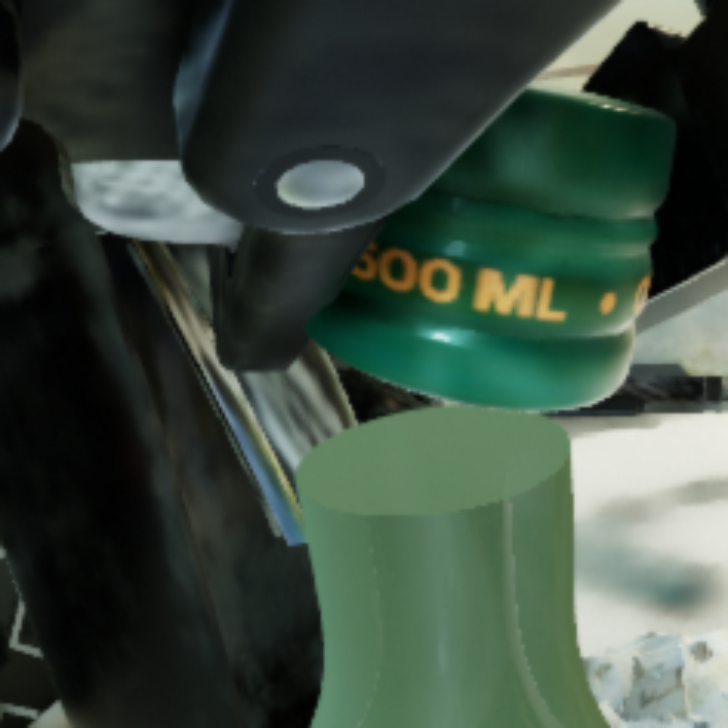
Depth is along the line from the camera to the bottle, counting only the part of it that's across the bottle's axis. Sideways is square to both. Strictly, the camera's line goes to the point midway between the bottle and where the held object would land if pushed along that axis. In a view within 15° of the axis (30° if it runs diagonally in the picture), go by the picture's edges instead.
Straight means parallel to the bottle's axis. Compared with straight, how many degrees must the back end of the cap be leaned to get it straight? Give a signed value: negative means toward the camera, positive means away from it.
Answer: +9°
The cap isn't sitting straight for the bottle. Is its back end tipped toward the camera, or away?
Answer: Toward
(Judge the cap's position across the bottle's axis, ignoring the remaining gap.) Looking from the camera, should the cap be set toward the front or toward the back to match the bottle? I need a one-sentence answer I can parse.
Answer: It should be set toward the front.
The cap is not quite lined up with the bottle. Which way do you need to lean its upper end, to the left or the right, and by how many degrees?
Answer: To the left, 18°
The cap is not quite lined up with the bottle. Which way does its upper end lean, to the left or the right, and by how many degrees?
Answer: To the right, 18°
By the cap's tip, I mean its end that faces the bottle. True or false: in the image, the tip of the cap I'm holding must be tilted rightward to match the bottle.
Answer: True
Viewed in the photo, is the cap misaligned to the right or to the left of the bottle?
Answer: Right
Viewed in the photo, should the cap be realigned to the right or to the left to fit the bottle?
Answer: Left
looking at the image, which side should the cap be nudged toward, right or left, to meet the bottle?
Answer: left
